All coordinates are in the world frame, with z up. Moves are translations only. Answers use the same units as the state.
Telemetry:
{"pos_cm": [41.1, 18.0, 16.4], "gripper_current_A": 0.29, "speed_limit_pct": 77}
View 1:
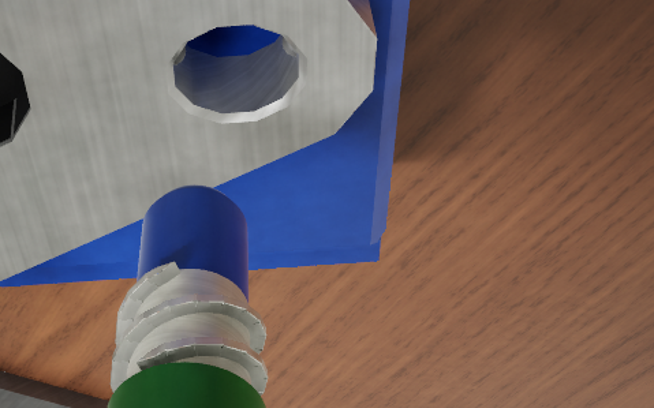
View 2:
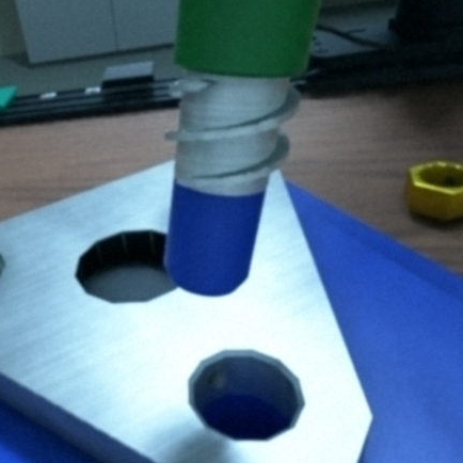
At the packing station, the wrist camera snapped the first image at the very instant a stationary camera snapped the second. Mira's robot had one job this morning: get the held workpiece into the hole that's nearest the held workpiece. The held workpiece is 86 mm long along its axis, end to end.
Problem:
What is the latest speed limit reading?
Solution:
77%
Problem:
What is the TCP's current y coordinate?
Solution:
18.0
